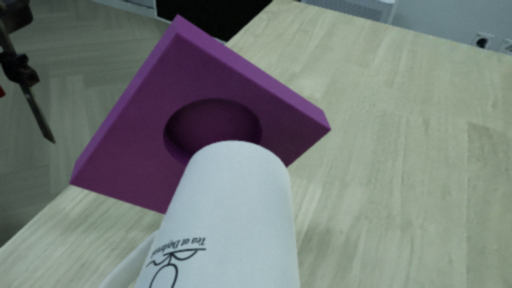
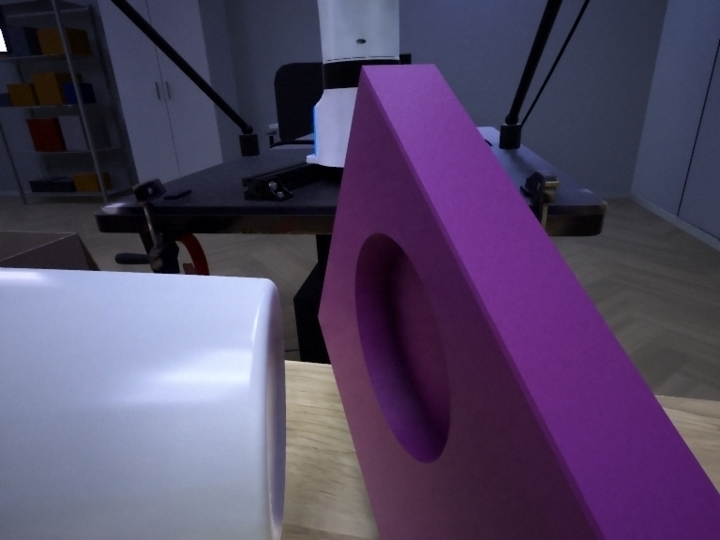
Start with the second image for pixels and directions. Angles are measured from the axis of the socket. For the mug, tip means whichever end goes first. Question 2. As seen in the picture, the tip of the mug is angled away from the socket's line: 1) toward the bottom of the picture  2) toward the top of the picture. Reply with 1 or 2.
1
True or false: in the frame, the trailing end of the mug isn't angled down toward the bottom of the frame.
True
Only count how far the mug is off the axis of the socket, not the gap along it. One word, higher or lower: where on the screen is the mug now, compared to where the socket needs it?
lower
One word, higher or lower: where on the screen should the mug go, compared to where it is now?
higher
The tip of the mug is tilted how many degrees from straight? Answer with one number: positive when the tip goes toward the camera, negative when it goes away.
+9.3°
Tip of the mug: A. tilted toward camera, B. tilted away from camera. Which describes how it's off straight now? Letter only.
A
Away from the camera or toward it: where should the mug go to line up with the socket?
Away from it
